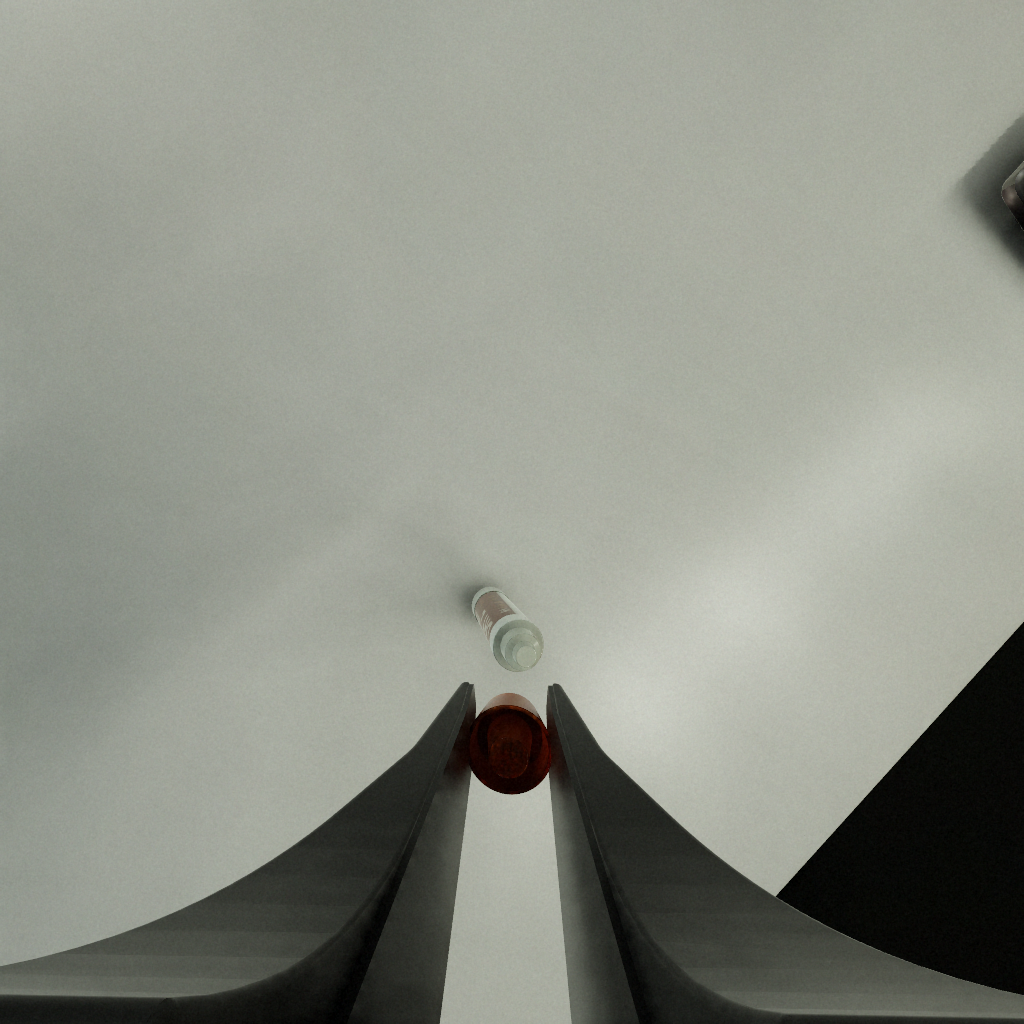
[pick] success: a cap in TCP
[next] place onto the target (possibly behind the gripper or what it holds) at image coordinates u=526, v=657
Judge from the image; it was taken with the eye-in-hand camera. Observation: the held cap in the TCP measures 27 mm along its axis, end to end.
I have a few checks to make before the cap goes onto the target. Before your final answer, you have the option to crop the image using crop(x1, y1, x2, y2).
crop(400, 590, 580, 770)
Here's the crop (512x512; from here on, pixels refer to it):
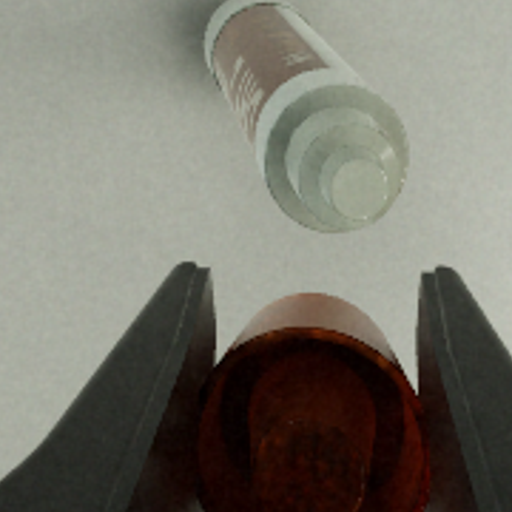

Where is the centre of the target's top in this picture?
(359, 191)

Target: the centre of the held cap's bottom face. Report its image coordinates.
(315, 376)

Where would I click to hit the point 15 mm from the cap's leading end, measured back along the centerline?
(301, 432)

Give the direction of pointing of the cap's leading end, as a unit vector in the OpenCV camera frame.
[0.07, 0.07, 1.00]

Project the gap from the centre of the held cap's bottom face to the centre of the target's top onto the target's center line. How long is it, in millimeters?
27 mm

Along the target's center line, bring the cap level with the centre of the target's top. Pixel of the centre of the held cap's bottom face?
(270, 287)

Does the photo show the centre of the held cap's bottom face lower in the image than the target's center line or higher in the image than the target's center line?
lower

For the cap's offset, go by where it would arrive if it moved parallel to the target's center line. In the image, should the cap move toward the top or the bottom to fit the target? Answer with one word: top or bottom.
top

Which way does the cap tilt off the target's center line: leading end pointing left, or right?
right

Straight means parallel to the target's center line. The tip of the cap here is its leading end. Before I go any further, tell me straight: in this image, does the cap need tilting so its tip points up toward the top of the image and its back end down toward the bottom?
Yes

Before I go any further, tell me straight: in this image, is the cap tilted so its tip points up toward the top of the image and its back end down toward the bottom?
No

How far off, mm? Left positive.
10 mm

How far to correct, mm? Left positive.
-10 mm

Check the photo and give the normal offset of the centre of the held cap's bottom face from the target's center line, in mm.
14
